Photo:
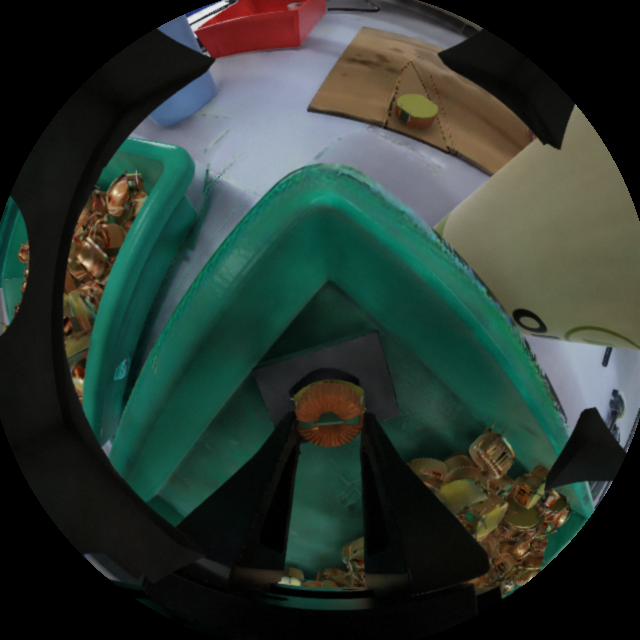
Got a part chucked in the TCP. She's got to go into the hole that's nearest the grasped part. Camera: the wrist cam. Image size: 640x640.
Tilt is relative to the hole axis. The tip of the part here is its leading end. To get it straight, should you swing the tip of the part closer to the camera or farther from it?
farther

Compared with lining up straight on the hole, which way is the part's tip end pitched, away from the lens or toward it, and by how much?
Toward the lens, 9°

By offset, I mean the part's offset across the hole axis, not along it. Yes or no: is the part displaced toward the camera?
No

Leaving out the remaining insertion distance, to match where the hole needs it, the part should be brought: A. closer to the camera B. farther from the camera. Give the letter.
A

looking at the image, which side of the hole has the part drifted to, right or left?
right

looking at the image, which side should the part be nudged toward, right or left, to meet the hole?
left

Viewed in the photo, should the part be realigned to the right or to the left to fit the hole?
Left
